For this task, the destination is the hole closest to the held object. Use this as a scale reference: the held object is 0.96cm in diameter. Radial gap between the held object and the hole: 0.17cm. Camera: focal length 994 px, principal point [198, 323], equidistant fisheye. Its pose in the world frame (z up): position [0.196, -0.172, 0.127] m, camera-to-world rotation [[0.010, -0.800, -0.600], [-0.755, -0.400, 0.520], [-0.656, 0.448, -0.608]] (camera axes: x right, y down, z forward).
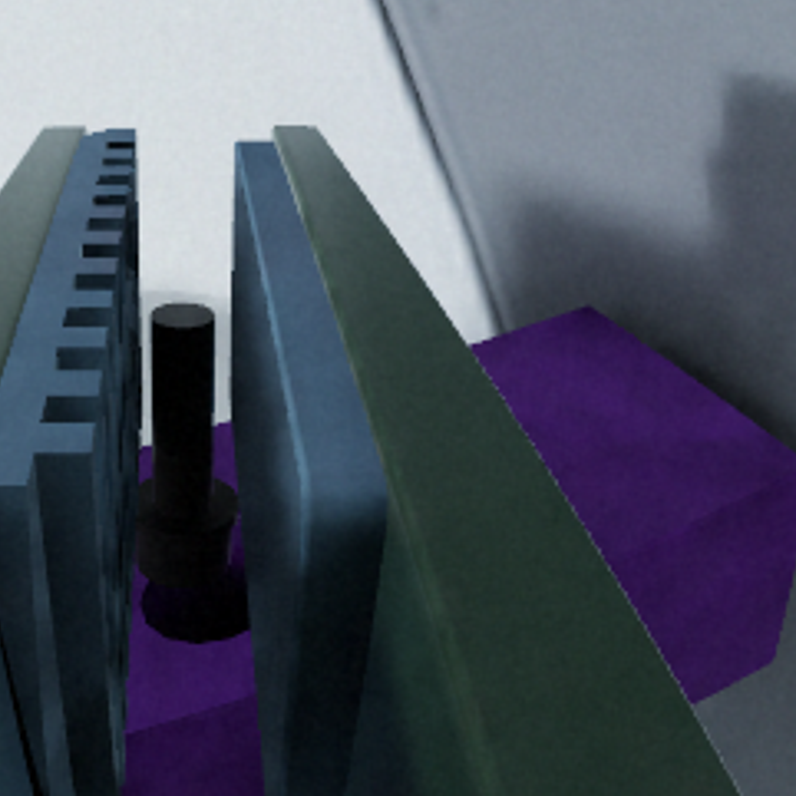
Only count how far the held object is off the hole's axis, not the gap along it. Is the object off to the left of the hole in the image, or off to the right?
It's off to the left.
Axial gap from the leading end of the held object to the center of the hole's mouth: 4 mm

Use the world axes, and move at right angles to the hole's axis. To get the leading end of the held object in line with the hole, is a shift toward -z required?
Yes

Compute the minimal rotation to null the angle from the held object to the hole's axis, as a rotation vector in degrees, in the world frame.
[3, -10, 7]

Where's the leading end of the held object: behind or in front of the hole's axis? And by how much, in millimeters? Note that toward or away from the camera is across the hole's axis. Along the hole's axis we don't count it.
0 mm

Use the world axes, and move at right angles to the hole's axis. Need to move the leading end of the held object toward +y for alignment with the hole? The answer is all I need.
No
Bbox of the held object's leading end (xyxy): [135, 531, 230, 588]
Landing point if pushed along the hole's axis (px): [192, 594]

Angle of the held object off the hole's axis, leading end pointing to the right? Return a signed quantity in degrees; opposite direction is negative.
-12
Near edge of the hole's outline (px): [225, 640]
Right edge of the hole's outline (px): [282, 572]
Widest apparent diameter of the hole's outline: 145 px
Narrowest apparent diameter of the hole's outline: 94 px
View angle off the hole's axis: 49°

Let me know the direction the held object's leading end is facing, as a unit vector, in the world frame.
[-0.97, -0.15, 0.17]
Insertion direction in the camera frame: [0.19, 0.88, 0.44]
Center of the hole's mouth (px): [211, 591]
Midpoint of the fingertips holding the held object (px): [180, 274]
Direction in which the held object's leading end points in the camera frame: [-0.01, 0.92, 0.40]
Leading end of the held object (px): [183, 558]
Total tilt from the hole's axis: 12°
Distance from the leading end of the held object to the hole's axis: 2 mm
